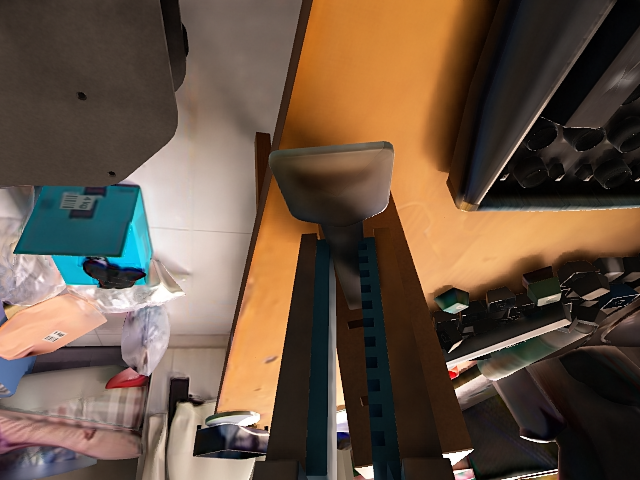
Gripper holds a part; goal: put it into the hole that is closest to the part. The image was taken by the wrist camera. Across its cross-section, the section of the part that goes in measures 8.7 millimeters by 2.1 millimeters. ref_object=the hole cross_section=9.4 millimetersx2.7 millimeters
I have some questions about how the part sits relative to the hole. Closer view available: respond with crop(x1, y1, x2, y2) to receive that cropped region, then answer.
crop(310, 230, 460, 380)
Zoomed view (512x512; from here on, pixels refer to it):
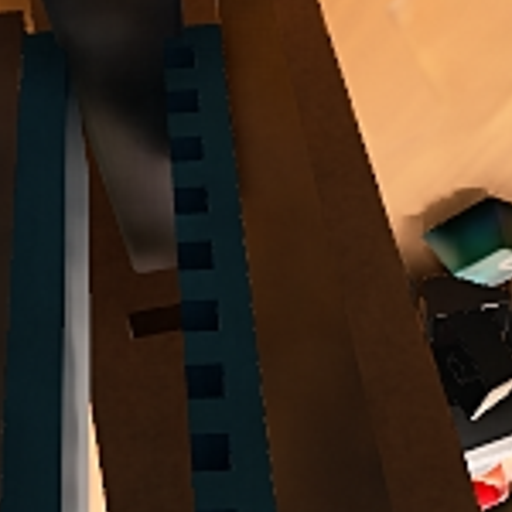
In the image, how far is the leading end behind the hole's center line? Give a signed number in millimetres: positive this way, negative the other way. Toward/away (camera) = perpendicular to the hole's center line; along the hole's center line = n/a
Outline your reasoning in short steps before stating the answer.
Leading end at [163, 263], hole at [174, 317]
Gap along the axis ≈ 18.3 mm
Pushed straight in, it lands at [179, 342]
Its miss has a component of 25.0 px toward the viewer
Scale that way ≈ 9.6 px/mm
Offset = 25.0 / 9.6 = 2.6 mm
=> -2.6
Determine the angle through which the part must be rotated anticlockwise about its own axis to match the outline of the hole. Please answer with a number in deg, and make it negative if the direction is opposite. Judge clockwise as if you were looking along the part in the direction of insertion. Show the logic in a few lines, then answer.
Across its leading end, its midline runs from [133, 265] to [194, 260]
Matched to the hole, that would run from [133, 268] to [193, 257]
So it's rolled about 7° clockwise
=> 7
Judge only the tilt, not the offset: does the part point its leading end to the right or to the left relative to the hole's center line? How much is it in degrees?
left, 1°
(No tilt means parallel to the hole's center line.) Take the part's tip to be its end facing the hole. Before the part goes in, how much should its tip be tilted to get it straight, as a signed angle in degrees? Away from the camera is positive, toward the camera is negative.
+3°
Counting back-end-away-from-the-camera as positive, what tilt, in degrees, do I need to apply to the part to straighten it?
-3 degrees
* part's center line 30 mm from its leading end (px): [129, 59]
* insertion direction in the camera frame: [0.16, 0.57, 0.81]
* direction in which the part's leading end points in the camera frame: [0.16, 0.61, 0.78]
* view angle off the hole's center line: 23°
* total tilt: 3°
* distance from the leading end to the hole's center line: 2.6 mm
